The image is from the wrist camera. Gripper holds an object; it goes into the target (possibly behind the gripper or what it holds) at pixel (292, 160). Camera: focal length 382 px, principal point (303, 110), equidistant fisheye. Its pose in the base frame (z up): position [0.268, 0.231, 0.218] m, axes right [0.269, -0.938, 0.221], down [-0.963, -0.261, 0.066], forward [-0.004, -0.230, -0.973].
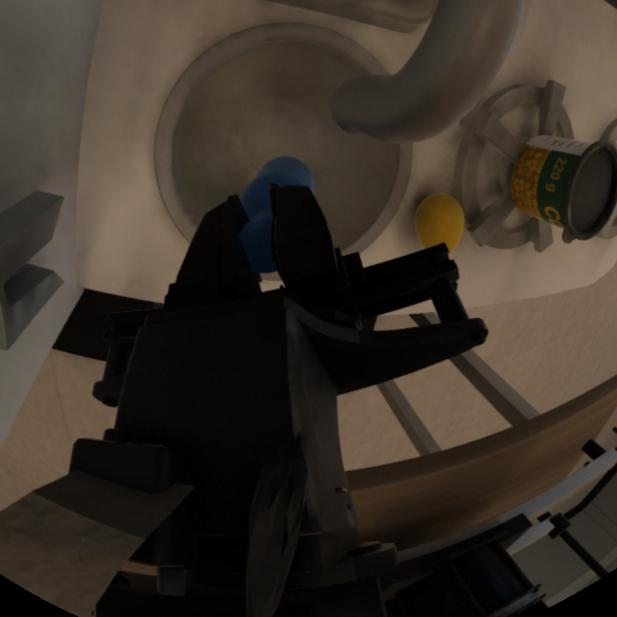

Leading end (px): (285, 184)
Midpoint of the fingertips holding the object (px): (263, 211)
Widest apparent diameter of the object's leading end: 57 px
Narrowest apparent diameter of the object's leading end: 55 px
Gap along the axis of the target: 0.007 m
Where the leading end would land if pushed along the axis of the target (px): (283, 181)
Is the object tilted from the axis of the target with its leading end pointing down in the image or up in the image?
Down
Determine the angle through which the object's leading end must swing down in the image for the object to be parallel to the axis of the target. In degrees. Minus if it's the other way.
-4
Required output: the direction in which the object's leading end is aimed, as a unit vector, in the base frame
[0.00, -0.25, -0.97]
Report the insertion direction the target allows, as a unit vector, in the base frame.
[0.00, 0.00, -1.00]
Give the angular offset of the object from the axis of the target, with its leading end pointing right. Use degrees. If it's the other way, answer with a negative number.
+14
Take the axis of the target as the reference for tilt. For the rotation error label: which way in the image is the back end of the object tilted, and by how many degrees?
Left, 14°
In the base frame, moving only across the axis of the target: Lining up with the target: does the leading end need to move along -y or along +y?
-y
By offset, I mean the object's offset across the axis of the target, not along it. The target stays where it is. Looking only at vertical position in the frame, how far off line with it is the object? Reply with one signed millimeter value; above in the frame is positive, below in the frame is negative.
-12 mm
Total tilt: 14 deg
